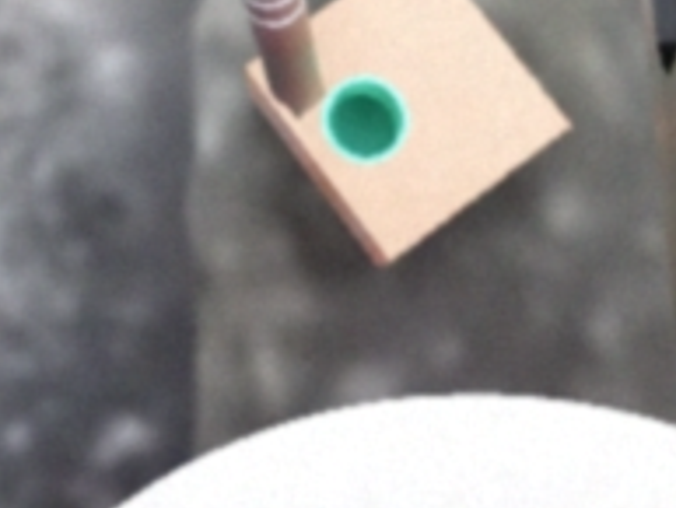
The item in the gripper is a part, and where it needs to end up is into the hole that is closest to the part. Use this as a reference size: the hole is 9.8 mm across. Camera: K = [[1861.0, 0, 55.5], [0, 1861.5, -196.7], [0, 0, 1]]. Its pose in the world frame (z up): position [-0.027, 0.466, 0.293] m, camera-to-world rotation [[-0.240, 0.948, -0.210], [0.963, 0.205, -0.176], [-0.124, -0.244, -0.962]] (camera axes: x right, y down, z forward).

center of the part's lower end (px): [302, 110]
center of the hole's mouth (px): [365, 119]
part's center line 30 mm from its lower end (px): [284, 38]
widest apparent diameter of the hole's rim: 77 px
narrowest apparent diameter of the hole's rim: 73 px
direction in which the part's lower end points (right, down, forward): [0.18, 0.41, 0.89]

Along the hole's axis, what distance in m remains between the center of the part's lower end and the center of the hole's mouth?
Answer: Unclear when looking along the axis: roughly 0.000 to 0.023 m. A look from the side would help.
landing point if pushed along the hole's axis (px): [301, 122]

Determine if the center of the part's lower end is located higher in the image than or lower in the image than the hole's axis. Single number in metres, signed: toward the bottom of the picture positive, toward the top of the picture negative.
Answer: 0.000

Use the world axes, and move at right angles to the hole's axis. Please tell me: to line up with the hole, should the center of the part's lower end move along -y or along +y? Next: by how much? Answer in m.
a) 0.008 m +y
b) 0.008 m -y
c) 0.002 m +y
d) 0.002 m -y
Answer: a

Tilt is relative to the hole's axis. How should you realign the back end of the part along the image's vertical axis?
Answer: Tilt it down

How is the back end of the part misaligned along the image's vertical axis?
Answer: Tilted up

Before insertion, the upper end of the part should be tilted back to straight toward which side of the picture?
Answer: Right

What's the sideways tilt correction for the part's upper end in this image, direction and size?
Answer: Right, 3.7°

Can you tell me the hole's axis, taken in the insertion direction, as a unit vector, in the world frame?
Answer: [0.00, 0.00, -1.00]

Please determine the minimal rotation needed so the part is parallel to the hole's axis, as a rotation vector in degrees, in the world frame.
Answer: [-6, 9, 0]

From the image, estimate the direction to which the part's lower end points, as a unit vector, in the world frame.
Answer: [0.16, 0.10, -0.98]
